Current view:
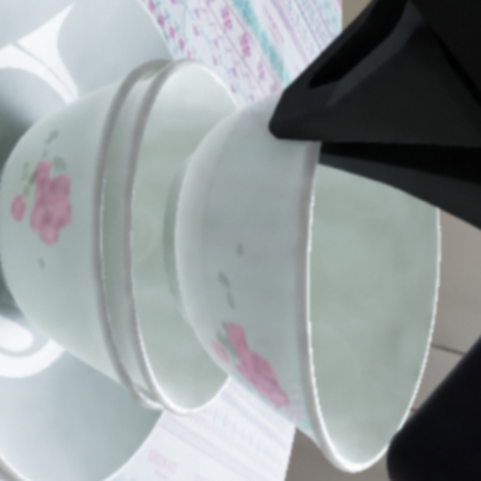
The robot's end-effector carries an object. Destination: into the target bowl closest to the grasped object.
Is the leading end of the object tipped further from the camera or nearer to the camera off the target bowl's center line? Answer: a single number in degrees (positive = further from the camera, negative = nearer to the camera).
9
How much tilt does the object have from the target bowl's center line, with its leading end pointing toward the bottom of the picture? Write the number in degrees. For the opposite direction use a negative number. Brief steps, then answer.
Leading end at (212, 241)
50 mm back along its center line: (372, 263)
If it were straight, that would be at (379, 265)
The difference has a component of 0.6 px toward the top of the picture
At about 3.82 px/mm, that's 0.6 / 3.82 = 0.2 mm
Its tail end leans asin(0.2 / 50) = 0° that way
Answer: 0
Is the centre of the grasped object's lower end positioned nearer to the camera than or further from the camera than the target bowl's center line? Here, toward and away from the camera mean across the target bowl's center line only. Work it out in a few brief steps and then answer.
Leading end at (212, 241), target bowl at (206, 240)
Gap along the axis ≈ 4.9 mm
Pushed straight in, it lands at (197, 239)
Its miss has a component of 9.7 px nearer to the camera
Scale that way ≈ 1.25 px/mm
Offset = 9.7 / 1.25 = 7.8 mm
Answer: nearer
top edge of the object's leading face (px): (212, 149)
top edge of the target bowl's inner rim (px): (204, 72)
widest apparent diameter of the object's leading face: 184 px
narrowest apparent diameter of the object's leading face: 91 px
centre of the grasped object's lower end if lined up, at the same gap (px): (221, 242)
